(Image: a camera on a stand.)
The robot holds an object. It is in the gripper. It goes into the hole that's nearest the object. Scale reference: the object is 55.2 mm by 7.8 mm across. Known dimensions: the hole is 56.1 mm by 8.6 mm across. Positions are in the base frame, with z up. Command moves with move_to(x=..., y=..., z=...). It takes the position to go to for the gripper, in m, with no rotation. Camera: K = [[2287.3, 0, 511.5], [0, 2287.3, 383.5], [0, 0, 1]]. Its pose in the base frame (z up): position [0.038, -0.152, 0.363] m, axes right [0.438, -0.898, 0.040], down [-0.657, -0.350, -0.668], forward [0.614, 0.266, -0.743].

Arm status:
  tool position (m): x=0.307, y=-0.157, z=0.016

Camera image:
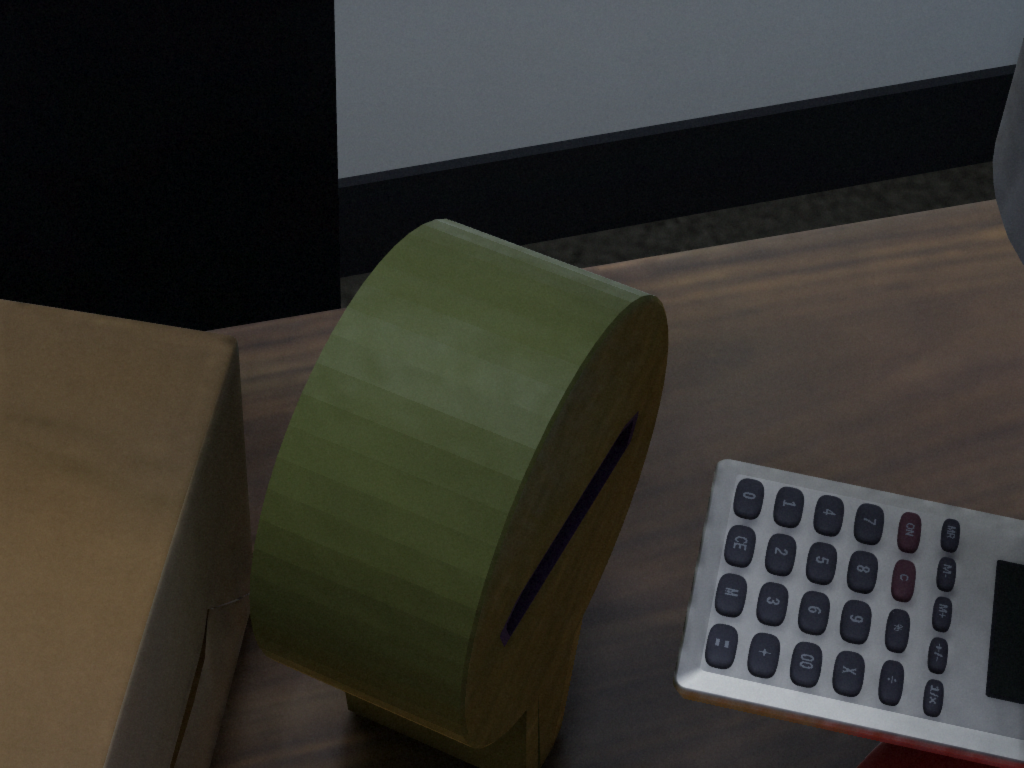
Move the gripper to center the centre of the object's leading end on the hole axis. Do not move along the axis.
move_to(x=0.307, y=-0.157, z=0.016)
